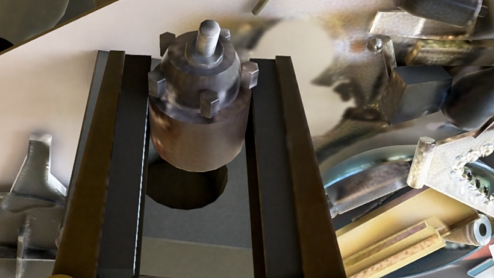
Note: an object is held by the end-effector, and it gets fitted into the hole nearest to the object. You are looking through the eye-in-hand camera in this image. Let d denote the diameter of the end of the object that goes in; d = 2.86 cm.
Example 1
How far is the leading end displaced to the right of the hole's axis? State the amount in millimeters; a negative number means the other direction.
2.6

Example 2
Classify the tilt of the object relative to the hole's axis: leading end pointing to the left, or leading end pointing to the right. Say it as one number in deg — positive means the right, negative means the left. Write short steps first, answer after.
Leading end at x=197, y=138
30 mm back along its center line: x=200, y=67
If it were straight, that would be at x=216, y=67
The difference has a component of 15.2 px to the left
At about 3.7 px/mm, that's 15.2 / 3.7 = 4.1 mm
Its rear end leans asin(4.1 / 30) = 8° that way, so its leading end points to the right
Answer: 8

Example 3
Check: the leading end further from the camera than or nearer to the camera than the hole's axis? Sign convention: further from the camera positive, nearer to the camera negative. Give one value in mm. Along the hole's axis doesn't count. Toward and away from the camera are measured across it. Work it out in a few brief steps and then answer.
Leading end at x=197, y=138, hole at x=181, y=169
Gap along the axis ≈ 29.1 mm
Pushed straight in, it lands at x=183, y=191
Its miss has a component of 20.9 px nearer to the camera
Scale that way ≈ 2.29 px/mm
Offset = 20.9 / 2.29 = 9.1 mm
Answer: -9.1

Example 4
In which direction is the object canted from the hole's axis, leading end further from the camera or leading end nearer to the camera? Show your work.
If it were straight, the object would be seen about 41° from end-on
It's seen about 40° from end-on
Its rear end leans 41 - 40 = 1° nearer to the camera, so its leading end points further from the camera
Answer: further
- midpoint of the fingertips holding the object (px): x=199, y=82
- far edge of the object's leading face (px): x=205, y=105
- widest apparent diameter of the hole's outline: 96 px
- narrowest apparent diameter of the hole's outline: 76 px
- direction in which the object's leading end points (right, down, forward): [-0.04, 0.65, 0.76]
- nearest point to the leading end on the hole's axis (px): x=195, y=115
